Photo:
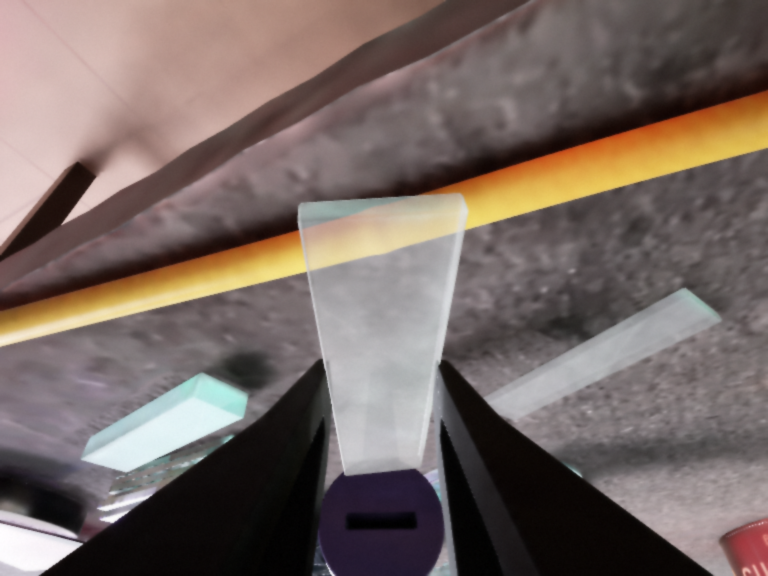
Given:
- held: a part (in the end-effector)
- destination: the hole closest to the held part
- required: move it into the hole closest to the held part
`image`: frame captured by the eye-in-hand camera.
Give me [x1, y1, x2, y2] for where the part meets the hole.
[230, 276, 530, 576]
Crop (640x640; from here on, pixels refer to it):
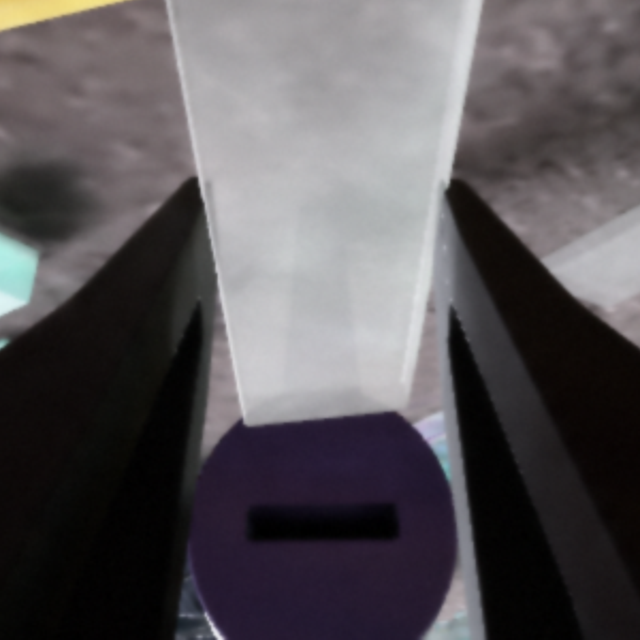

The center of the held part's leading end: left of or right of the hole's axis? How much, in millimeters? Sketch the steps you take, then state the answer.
Leading end at x=325, y=404, hole at x=322, y=521
Gap along the axis ≈ 34.3 mm
Pushed straight in, it lands at x=324, y=468
Its miss has a component of 1.3 px right
Scale that way ≈ 5.12 px/mm
Offset = 1.3 / 5.12 = 0.3 mm
Final answer: 0.3 mm right

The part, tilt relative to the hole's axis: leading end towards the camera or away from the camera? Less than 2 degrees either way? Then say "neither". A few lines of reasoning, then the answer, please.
If it were straight, the part would be seen about 20° from end-on
It's seen about 20° from end-on
Its back end leans 20 - 20 = 0°
Final answer: neither

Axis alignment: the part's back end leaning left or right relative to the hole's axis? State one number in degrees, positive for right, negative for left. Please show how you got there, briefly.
Leading end at x=325, y=404
50 mm back along its center line: x=325, y=267
If it were straight, that would be at x=327, y=264
The difference has a component of 1.7 px left
At about 7.57 px/mm, that's 1.7 / 7.57 = 0.2 mm
Its back end leans asin(0.2 / 50) = 0° that way
Final answer: 0

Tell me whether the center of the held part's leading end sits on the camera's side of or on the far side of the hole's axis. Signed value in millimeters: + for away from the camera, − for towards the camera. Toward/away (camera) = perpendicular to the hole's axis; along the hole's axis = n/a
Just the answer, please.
+9.8

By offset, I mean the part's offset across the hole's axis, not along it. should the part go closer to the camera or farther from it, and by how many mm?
closer to the camera, 9.8 mm

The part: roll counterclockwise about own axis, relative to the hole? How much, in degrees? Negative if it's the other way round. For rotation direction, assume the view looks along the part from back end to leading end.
+5

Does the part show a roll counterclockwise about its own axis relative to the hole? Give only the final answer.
yes
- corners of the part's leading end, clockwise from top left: x=243, y=398, x=403, y=381, x=408, y=410, x=244, y=427
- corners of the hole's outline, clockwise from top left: x=247, y=505, x=397, y=503, x=399, y=538, x=245, y=541
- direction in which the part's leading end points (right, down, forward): [0.00, 0.66, 0.75]
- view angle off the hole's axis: 14 degrees
